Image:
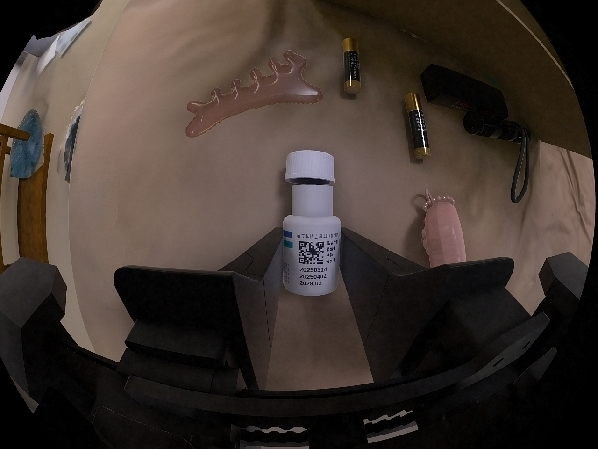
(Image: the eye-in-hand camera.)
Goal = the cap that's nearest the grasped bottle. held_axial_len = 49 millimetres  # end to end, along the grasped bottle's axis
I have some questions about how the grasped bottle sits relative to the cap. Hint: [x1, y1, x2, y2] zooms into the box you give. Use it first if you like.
[210, 140, 420, 350]
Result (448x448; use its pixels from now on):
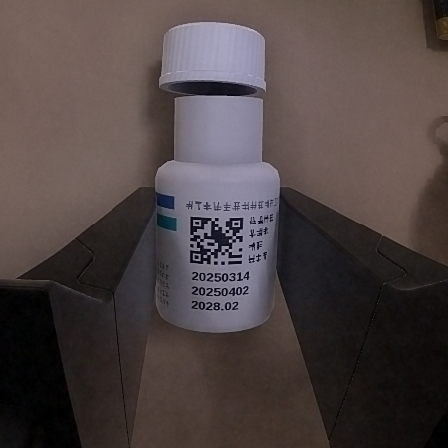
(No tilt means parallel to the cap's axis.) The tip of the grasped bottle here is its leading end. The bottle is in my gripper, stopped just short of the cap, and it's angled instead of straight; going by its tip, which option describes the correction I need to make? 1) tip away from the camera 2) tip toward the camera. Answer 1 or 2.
1
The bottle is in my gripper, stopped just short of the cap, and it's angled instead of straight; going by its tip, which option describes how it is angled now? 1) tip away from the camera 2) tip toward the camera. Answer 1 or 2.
2
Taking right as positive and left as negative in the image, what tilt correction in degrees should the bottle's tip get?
2°
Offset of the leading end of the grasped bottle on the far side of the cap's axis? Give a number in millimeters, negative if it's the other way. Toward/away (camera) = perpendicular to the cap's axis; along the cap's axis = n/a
-7.7
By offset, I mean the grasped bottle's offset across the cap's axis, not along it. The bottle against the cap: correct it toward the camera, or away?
away
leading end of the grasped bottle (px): (218, 98)
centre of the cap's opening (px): (212, 89)
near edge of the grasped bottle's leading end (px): (219, 95)
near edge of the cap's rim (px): (212, 81)
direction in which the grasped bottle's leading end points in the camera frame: [0.01, -0.99, -0.10]
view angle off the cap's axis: 81 degrees
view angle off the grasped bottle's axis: 86 degrees
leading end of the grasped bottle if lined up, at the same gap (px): (211, 102)
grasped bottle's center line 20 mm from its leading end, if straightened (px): (214, 191)
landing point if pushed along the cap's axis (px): (219, 84)
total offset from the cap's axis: 7.9 mm
